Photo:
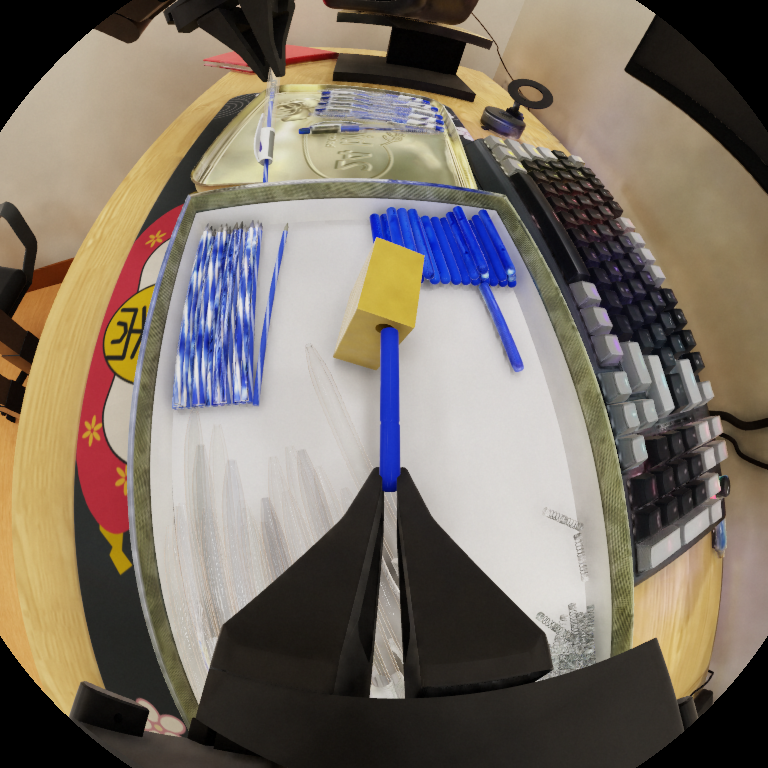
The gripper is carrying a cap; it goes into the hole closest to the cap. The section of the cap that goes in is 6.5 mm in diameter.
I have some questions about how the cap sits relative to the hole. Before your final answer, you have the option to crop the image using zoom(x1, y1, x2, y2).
zoom(320, 320, 420, 420)
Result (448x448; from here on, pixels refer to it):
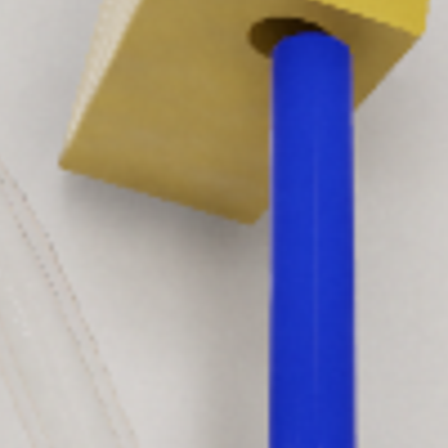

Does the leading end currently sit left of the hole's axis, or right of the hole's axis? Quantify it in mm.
right, 2 mm

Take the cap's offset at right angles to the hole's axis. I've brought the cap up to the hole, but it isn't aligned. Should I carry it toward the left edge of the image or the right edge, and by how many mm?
The left edge, 2 mm

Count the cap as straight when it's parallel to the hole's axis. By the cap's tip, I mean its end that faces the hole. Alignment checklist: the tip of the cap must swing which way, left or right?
right

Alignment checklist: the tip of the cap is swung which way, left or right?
left

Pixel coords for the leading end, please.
[311, 51]

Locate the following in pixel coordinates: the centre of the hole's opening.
[292, 42]

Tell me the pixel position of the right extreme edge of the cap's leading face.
[351, 53]

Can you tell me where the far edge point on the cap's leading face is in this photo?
[307, 71]

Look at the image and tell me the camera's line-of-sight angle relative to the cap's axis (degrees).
61 degrees

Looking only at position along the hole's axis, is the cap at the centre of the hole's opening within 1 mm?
yes

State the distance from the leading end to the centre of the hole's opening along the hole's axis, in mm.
1 mm

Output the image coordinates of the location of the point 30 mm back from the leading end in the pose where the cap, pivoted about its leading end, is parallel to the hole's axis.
[246, 400]

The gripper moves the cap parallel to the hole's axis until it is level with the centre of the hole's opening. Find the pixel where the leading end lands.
[312, 45]
